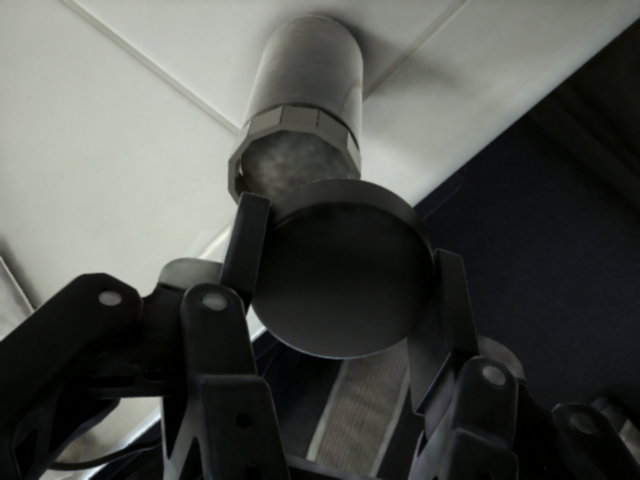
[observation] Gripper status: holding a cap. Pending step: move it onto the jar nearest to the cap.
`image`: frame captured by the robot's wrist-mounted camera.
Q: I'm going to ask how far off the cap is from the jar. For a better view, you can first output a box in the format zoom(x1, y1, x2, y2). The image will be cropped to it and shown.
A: zoom(170, 90, 550, 470)
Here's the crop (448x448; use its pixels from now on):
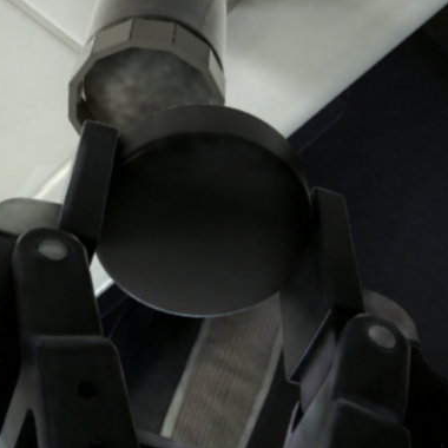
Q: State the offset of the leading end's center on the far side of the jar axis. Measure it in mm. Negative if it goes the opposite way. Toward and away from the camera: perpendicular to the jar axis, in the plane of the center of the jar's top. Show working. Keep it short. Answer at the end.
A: Leading end at (201,197), jar at (145,110)
Gap along the axis ≈ 36.0 mm
Pushed straight on, it lands at (206,108)
Its miss has a component of 8.9 px toward the camera
Scale that way ≈ 3.42 px/mm
Offset = 8.9 / 3.42 = 2.6 mm
Answer: -2.6
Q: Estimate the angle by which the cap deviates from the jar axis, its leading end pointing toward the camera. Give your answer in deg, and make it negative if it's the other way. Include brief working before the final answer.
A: If it were straight, the cap would be seen about 38° from end-on
It's seen about 33° from end-on
Its rear end leans 38 - 33 = 5° toward the camera, so its leading end points away from the camera
Answer: -5
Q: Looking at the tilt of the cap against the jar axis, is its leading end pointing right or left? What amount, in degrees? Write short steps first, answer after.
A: Leading end at (201,197)
10 mm back along its center line: (200,225)
If it were straight, that would be at (199,228)
The difference has a component of 0.9 px right
At about 4.9 px/mm, that's 0.9 / 4.9 = 0.2 mm
Its rear end leans asin(0.2 / 10) = 1° that way, so its leading end points left
Answer: 1° left
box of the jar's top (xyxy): [67, 40, 223, 173]
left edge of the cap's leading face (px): (94,187)
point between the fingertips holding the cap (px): (202,188)
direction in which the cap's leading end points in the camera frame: [0.03, -0.53, 0.85]
